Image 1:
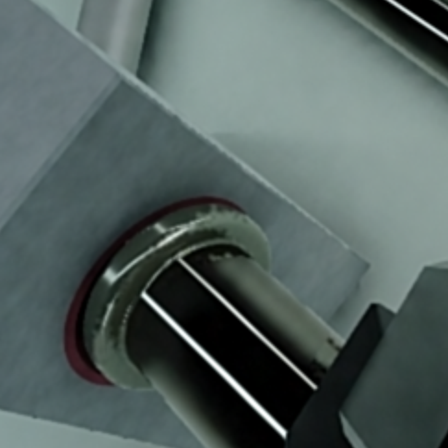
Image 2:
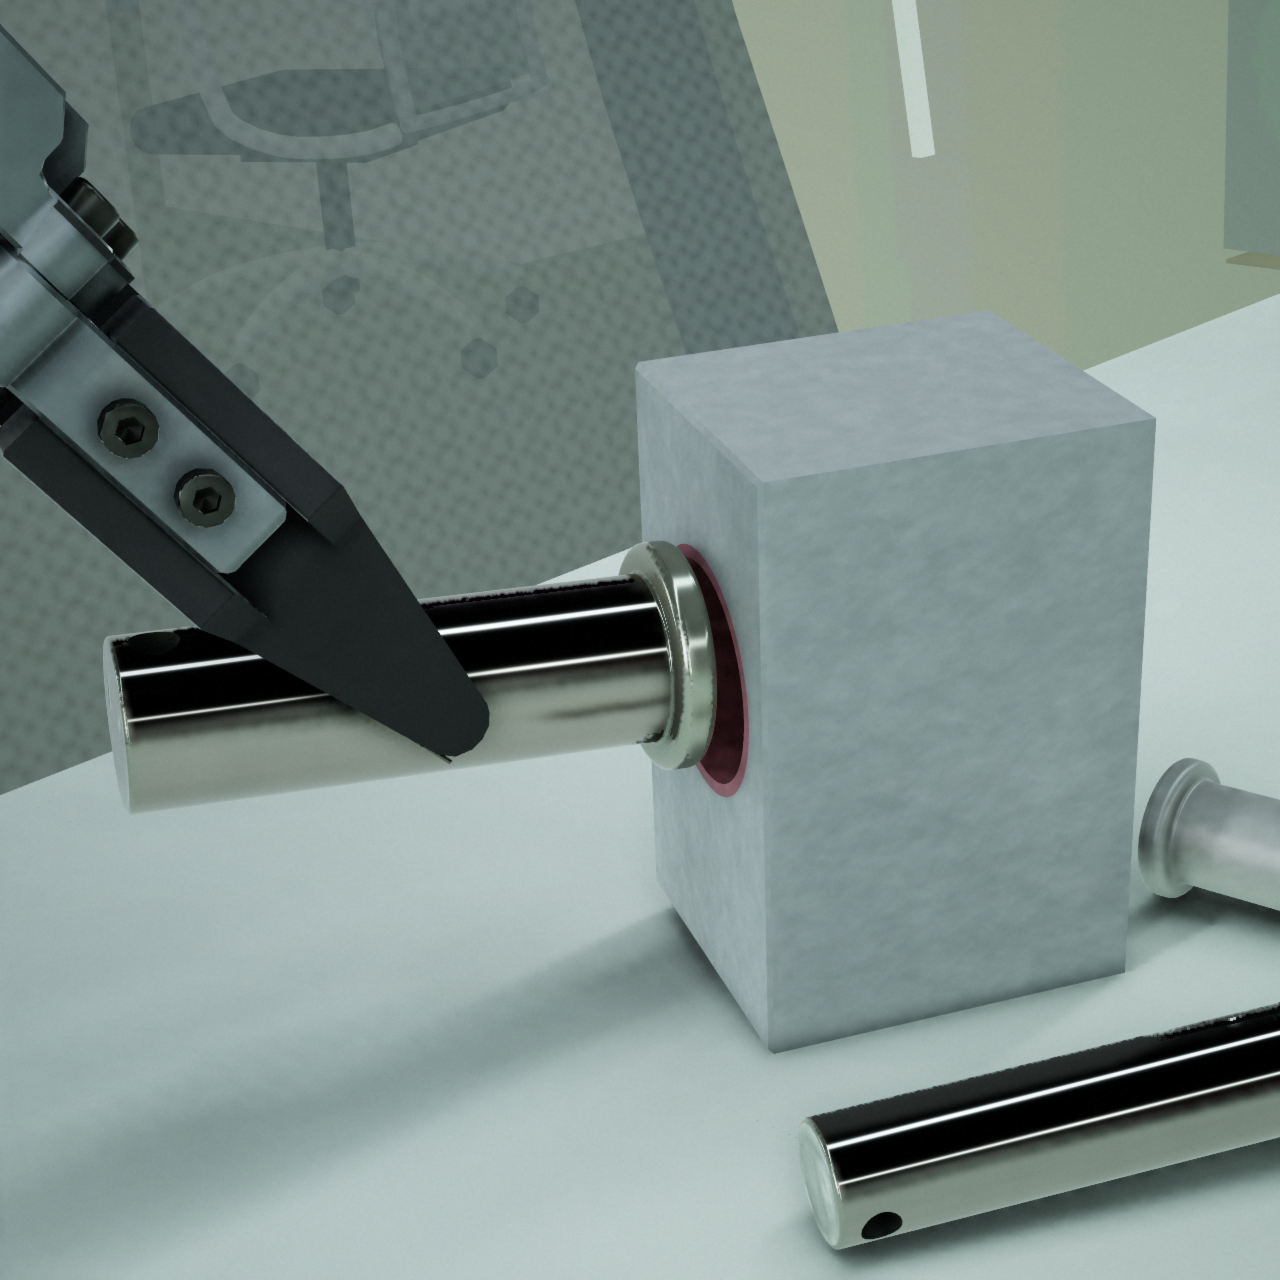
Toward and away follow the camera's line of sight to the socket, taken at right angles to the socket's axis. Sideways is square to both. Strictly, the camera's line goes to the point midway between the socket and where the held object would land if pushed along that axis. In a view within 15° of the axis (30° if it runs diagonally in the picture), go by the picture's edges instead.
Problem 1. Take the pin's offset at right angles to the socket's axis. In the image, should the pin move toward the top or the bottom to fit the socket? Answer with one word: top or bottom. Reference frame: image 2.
bottom

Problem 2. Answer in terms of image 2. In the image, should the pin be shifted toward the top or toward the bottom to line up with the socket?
Toward the bottom

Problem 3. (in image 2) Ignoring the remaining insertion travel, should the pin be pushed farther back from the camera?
Yes.

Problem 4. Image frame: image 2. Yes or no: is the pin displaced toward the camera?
Yes

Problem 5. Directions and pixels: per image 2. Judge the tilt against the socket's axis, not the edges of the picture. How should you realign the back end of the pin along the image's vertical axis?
Tilt it down

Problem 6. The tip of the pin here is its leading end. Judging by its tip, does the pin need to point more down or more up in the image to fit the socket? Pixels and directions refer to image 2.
up

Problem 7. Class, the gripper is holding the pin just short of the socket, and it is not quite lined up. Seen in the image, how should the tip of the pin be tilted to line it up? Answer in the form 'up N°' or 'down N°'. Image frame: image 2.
up 2.8°
